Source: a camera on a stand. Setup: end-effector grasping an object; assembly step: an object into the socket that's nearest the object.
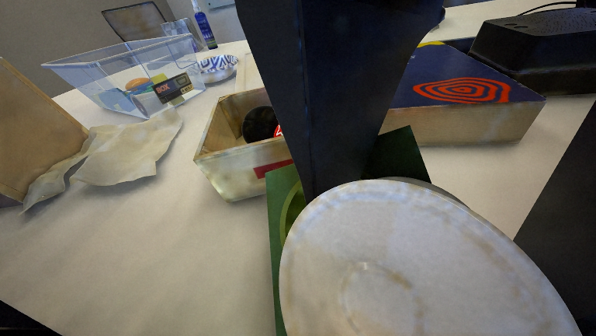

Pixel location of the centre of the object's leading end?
(396, 247)
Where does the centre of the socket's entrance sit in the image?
(332, 229)
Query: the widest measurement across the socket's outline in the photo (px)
129
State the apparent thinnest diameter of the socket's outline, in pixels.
110
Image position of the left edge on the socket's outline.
(284, 226)
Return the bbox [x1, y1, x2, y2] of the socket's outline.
[285, 172, 398, 298]
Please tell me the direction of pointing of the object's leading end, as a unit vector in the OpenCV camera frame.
[0.54, 0.19, 0.82]
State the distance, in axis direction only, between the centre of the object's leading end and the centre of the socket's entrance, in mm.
2.6
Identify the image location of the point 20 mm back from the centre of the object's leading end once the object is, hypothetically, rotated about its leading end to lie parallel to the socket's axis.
(392, 261)
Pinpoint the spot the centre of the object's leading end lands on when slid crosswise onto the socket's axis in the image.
(329, 230)
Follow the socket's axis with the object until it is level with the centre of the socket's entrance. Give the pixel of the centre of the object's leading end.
(396, 246)
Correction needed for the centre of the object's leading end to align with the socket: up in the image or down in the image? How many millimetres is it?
4.5 mm up
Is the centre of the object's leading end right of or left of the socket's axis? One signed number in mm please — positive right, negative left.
+24.8
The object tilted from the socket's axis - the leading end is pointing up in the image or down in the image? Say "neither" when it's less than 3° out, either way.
neither
